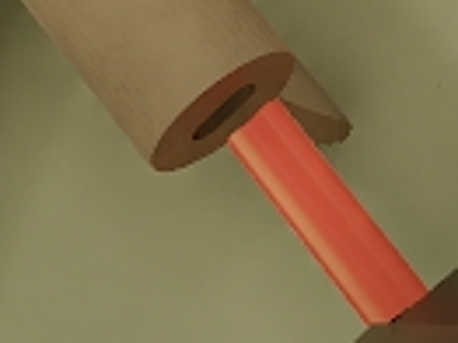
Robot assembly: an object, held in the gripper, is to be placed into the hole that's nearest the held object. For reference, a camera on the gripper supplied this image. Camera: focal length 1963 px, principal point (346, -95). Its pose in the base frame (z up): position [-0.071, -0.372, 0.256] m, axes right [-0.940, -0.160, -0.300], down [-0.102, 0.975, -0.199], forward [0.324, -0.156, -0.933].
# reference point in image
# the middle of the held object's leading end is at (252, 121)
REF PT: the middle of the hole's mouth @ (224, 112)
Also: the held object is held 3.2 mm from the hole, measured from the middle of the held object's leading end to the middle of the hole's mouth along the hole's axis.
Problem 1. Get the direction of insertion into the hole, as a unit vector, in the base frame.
[0.76, -0.64, 0.00]
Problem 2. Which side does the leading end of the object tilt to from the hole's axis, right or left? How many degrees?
0.8° right
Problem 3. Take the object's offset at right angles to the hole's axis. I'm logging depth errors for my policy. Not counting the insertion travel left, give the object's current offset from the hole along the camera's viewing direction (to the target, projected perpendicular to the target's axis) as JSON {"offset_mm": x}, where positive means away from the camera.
{"offset_mm": -1.9}
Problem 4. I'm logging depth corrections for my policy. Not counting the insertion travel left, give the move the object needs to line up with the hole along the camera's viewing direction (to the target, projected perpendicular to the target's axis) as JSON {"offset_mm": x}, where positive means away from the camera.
{"offset_mm": 1.9}
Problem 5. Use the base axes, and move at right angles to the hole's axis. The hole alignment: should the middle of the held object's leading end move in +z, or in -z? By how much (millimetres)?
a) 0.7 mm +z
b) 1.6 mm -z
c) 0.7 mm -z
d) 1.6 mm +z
b
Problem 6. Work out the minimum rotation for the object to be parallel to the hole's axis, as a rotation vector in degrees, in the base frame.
[0, 0, 1]
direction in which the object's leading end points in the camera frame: [-0.60, -0.71, 0.35]
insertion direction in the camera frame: [-0.62, -0.71, 0.35]
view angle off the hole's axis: 71.9°
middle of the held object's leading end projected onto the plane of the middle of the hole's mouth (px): (232, 97)
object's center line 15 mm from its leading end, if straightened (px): (350, 243)
